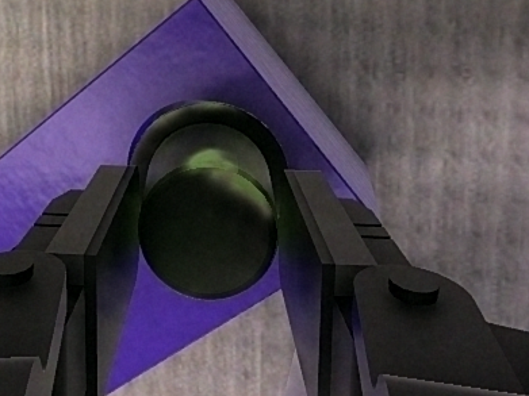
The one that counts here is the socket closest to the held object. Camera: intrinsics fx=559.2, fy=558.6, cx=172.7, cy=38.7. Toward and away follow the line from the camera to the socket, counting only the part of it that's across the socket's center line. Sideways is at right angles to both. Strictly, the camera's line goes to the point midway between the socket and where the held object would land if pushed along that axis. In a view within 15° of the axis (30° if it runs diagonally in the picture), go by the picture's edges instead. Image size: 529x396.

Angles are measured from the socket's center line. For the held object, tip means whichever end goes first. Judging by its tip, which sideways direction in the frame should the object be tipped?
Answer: Right
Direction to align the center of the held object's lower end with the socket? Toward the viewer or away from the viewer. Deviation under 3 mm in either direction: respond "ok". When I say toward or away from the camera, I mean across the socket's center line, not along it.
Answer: Away
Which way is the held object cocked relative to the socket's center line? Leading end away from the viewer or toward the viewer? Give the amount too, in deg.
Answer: Away, 8 degrees
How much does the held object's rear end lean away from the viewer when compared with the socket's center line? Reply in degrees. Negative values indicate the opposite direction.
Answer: -8
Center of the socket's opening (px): x=200, y=174
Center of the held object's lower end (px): x=208, y=179
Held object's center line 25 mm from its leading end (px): x=208, y=226
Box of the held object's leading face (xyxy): [129, 101, 288, 257]
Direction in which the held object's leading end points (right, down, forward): [0.06, -0.07, 1.00]
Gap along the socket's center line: 13 mm
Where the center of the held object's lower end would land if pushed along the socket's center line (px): x=218, y=159
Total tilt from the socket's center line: 11 degrees
